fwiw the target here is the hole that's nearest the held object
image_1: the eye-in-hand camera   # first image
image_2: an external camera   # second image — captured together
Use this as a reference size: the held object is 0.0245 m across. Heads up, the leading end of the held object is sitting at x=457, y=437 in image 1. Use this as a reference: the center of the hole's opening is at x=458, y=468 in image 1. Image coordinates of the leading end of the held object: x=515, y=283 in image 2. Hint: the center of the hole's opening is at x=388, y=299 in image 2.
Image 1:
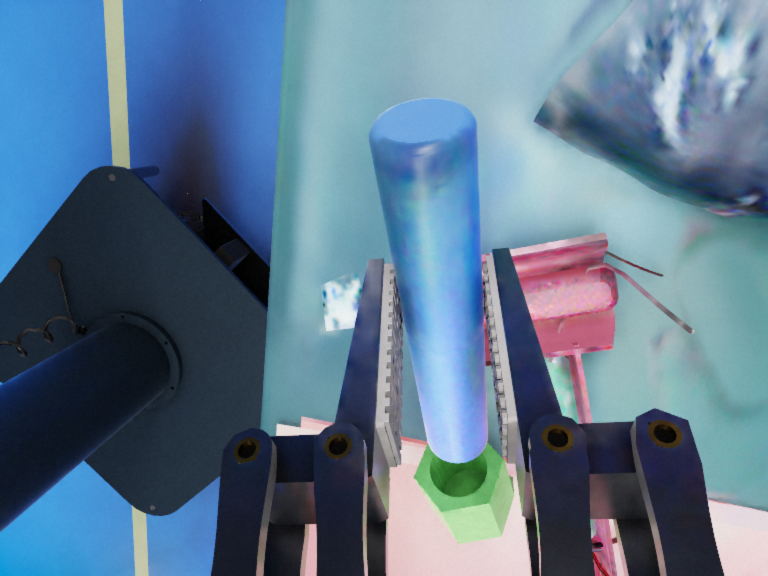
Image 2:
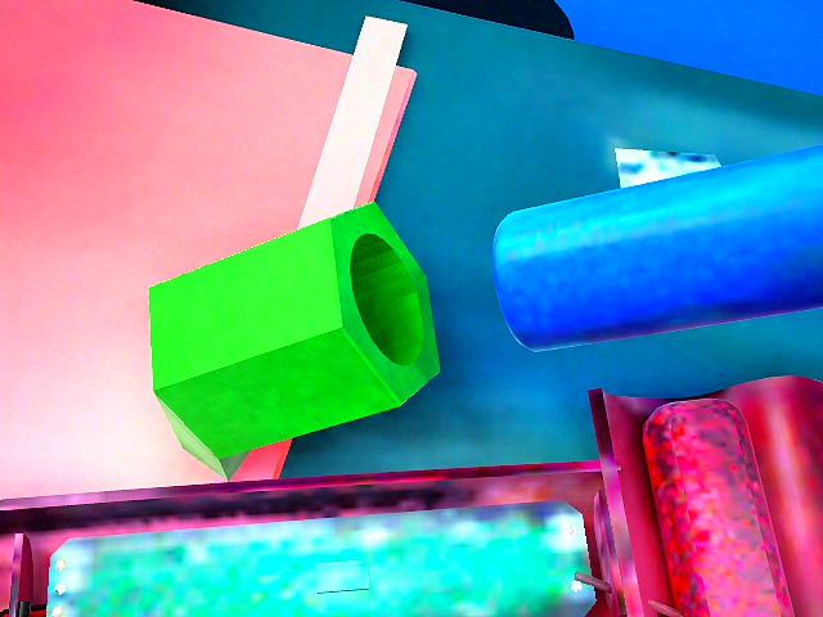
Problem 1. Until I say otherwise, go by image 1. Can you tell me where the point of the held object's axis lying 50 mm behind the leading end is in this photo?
x=448, y=364
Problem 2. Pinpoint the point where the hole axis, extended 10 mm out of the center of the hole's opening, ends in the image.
x=454, y=458
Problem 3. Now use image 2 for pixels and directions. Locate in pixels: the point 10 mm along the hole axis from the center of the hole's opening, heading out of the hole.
x=435, y=283
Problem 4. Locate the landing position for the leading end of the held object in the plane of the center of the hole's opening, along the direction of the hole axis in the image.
x=395, y=323
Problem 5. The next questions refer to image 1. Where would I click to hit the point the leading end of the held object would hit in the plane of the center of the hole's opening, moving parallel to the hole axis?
x=467, y=462
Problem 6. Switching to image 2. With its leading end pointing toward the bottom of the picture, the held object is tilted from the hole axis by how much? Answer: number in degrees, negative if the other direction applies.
-7
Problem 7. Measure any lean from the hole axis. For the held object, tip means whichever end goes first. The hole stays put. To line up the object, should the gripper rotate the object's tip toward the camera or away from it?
Rotate the tip 2° toward the camera.
